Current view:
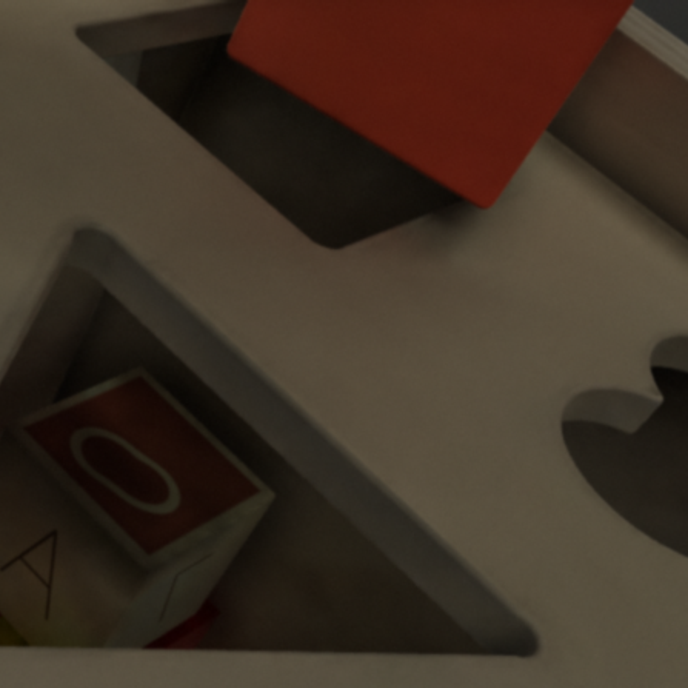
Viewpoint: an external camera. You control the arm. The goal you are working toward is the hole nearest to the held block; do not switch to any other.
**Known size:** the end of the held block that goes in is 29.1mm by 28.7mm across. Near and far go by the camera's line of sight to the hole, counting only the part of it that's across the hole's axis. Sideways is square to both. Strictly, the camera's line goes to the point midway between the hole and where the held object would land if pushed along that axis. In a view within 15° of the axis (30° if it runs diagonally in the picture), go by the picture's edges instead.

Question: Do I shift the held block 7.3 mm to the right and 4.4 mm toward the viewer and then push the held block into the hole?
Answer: No. That move goes the wrong way. Turn the held block 18° clockwise, as seen from its tail end. Move the held block 7.3 mm to the left and 4.4 mm toward the viewer. Then push it straight in.
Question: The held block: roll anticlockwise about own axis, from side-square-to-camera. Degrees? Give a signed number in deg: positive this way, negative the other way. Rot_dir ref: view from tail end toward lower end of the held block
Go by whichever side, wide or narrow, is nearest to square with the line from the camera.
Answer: -5
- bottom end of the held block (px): (394,86)
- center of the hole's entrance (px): (299,107)
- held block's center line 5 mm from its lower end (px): (420,40)
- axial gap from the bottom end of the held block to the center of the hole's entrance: 4.3 mm
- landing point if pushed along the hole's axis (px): (372,125)
